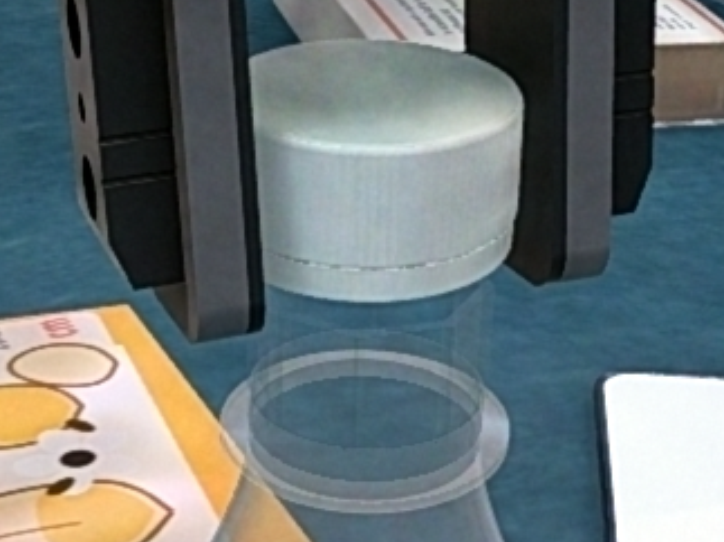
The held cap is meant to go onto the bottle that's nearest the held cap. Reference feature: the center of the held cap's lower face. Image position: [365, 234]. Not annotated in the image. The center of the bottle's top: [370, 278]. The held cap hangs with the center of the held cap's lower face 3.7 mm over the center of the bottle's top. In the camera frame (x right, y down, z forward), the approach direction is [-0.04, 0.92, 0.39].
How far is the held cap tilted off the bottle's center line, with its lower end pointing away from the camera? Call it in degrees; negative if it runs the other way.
1
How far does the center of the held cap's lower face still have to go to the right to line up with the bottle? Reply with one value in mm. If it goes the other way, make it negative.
0.6
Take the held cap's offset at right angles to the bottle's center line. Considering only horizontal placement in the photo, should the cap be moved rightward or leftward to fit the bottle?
It should be moved rightward.
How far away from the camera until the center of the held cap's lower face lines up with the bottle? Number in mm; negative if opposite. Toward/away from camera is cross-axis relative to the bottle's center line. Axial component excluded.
-2.9
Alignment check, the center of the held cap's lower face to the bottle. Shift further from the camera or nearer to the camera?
nearer
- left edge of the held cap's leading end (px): [219, 231]
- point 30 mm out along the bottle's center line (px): [379, 2]
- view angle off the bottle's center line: 63 degrees
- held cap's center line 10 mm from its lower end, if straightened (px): [368, 146]
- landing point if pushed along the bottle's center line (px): [364, 266]
